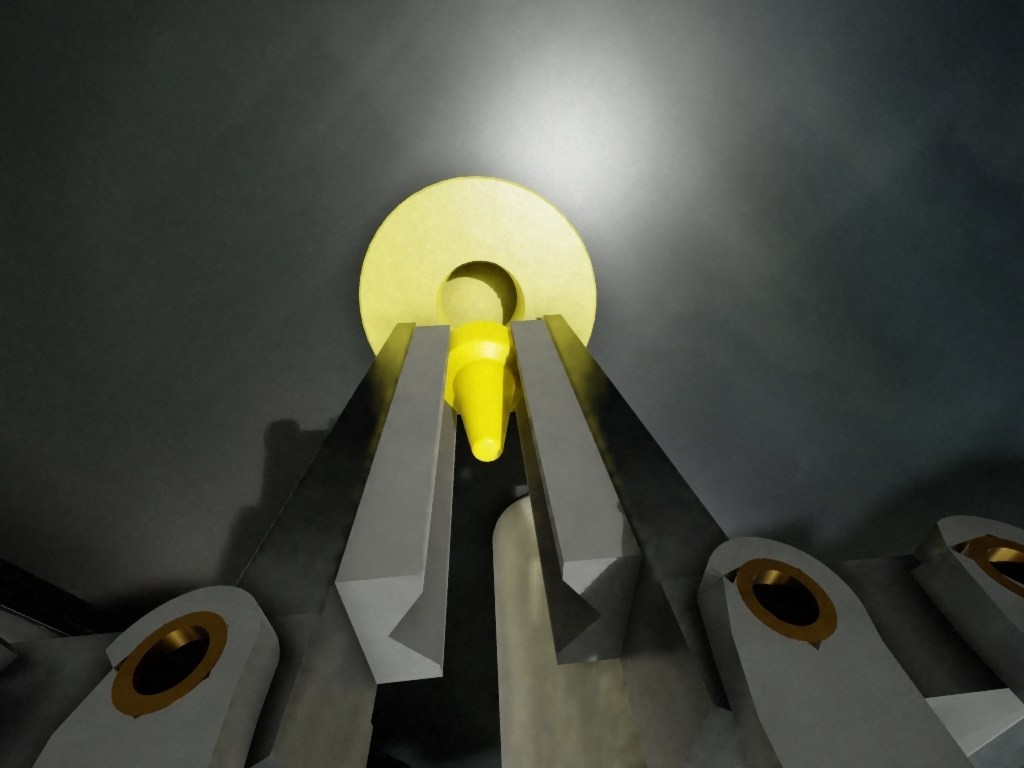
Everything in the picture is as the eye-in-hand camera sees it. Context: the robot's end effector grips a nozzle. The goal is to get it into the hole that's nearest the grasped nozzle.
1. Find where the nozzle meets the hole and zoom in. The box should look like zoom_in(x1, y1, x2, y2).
zoom_in(290, 130, 640, 480)
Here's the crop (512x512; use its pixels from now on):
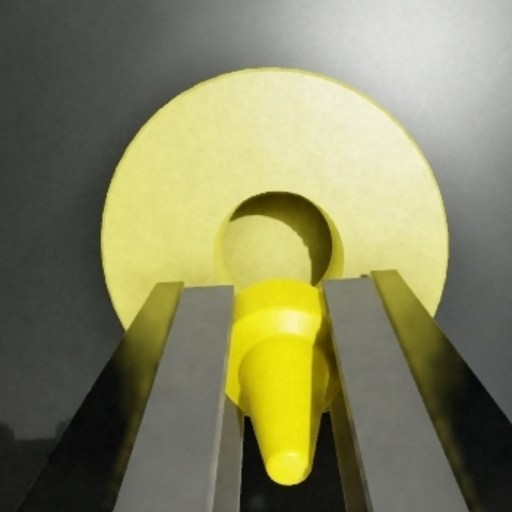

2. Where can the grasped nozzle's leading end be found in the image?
(281, 334)

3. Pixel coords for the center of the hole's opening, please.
(279, 259)

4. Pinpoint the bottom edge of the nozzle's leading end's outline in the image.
(282, 385)

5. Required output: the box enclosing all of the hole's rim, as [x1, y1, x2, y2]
[212, 190, 344, 323]

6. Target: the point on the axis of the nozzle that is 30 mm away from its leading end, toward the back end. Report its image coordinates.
(288, 448)

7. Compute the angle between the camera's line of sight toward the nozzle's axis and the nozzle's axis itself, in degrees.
27°

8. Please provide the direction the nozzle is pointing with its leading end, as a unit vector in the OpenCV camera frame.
[-0.09, -0.51, 0.85]

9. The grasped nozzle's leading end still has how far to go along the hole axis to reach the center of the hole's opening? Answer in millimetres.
Can't tell exactly when looking along the axis: roughly 0 to 8 mm. A side view would settle it.

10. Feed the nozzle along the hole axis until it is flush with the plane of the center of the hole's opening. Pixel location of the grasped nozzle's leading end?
(281, 331)

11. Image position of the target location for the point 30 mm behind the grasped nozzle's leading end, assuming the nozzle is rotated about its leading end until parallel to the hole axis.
(284, 398)

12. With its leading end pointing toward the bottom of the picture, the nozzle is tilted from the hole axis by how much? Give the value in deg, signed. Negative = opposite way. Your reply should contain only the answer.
-13

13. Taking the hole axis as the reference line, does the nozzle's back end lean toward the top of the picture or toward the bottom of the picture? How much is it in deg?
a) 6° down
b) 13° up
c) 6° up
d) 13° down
d

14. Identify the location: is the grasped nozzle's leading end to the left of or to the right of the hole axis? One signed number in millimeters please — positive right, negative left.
0.1

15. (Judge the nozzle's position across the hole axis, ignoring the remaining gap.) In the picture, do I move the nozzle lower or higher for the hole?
Move it higher in the picture.

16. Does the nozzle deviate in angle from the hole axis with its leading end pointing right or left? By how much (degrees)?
0°
